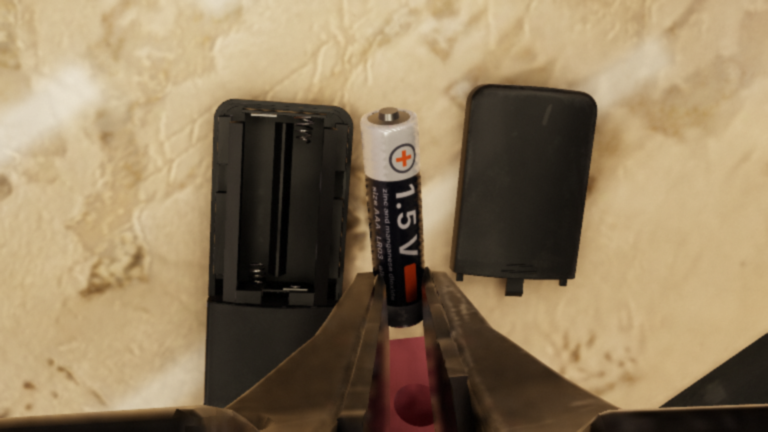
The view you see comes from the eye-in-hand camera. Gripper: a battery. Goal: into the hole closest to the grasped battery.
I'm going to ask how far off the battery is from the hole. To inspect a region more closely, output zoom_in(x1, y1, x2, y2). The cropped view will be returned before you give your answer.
zoom_in(220, 82, 570, 432)
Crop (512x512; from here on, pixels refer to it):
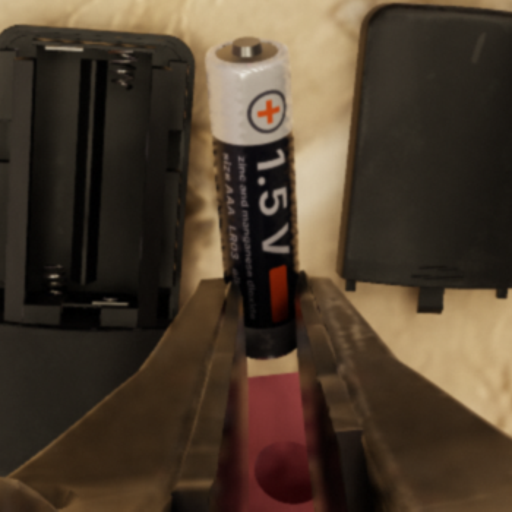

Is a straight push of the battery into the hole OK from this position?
Not yet. Tilt the battery's back end 14° to the right and 11° toward the viewer, pivoting on its leading end. Shift the battery 8.4 mm to the right and 3.6 mm toward the viewer. Then push it straight in.
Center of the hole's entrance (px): [289, 471]
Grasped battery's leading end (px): [265, 338]
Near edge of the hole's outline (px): [282, 502]
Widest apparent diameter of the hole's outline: 73 px
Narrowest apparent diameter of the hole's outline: 61 px
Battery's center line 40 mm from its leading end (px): [248, 74]
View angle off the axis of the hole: 34°
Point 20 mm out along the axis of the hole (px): [313, 392]

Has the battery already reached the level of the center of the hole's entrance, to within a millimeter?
No
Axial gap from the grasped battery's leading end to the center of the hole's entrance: 24.1 mm
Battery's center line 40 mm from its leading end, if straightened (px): [319, 117]
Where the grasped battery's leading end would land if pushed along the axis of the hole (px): [242, 437]
